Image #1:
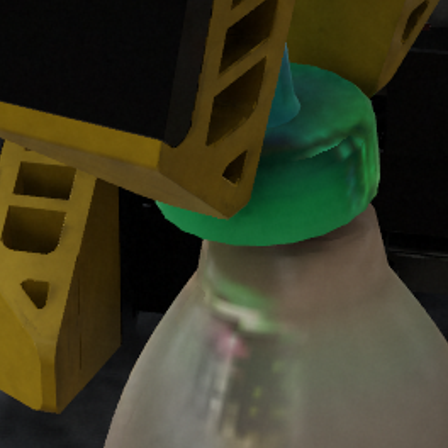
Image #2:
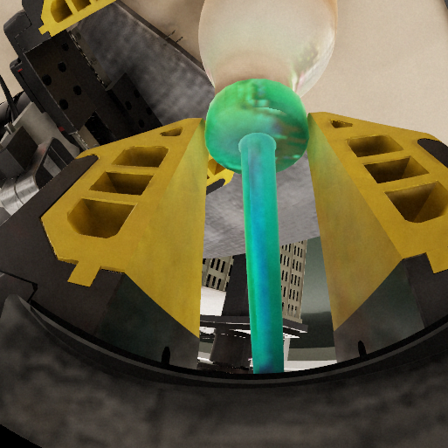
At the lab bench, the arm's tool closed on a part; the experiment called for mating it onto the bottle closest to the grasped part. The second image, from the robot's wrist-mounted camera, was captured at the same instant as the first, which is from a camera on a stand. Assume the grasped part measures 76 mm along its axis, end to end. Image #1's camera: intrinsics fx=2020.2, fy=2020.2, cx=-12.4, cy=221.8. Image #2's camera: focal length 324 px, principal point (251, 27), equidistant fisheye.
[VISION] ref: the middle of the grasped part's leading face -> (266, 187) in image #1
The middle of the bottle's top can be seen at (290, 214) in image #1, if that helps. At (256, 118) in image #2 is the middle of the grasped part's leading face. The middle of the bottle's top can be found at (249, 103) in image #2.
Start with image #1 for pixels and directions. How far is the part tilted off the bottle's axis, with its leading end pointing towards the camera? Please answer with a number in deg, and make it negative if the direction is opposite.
-10

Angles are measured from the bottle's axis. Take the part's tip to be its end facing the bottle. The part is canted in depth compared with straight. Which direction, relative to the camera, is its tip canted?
Away from the camera

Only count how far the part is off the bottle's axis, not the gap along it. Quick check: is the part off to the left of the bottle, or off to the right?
It's off to the left.

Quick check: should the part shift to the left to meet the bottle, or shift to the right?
It should shift to the right.

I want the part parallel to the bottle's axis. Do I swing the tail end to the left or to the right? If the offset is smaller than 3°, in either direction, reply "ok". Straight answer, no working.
ok

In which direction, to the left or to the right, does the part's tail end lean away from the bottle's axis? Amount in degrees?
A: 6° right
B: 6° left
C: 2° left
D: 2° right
C

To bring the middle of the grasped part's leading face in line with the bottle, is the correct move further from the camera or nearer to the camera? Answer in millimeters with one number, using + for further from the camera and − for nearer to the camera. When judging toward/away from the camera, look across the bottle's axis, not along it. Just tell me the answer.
1
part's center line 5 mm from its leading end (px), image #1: (263, 157)
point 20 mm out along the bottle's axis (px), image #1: (287, 83)
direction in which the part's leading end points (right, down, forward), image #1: [0.14, 0.83, 0.54]
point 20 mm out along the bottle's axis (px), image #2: (238, 148)
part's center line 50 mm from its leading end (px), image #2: (260, 261)
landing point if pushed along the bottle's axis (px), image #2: (258, 108)
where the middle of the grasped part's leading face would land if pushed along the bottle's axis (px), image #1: (267, 219)
